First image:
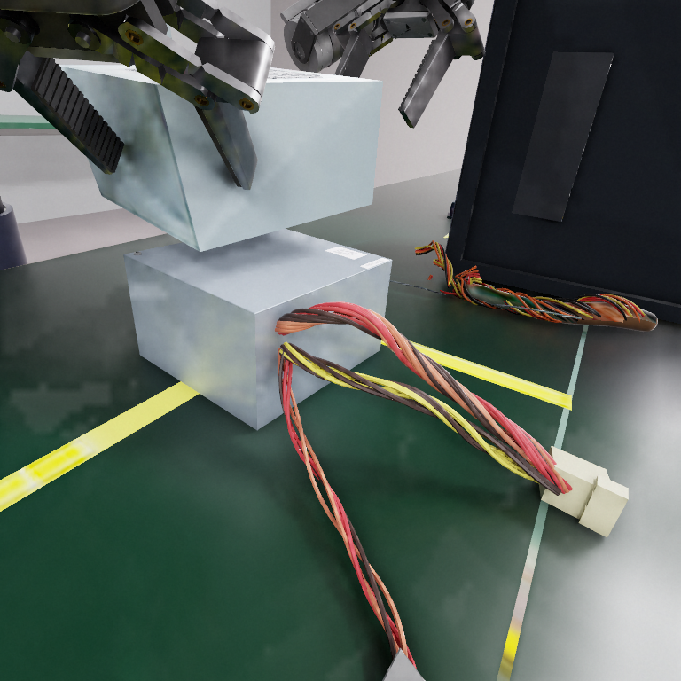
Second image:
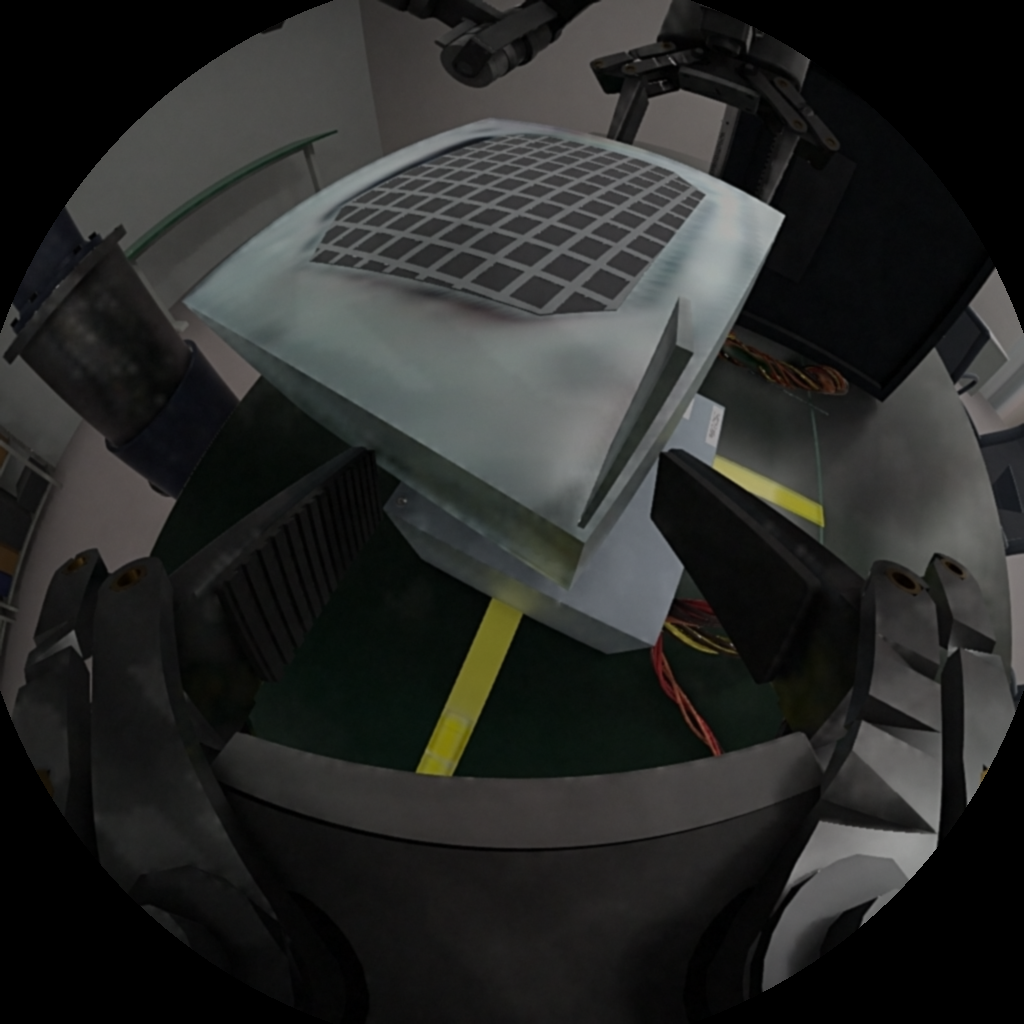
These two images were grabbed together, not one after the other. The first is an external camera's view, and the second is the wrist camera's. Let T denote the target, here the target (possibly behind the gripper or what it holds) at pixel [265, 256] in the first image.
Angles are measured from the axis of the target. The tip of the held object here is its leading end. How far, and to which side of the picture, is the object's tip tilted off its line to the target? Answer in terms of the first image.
3° to the right
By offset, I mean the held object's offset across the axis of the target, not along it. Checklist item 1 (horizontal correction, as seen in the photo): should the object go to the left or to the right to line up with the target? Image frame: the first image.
Right
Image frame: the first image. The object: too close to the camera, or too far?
Too far
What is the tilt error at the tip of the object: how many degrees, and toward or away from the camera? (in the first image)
6° away from the camera
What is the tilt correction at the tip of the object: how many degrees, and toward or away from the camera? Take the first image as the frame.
6° toward the camera
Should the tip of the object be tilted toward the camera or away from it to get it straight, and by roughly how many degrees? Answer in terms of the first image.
Toward the camera, 6°
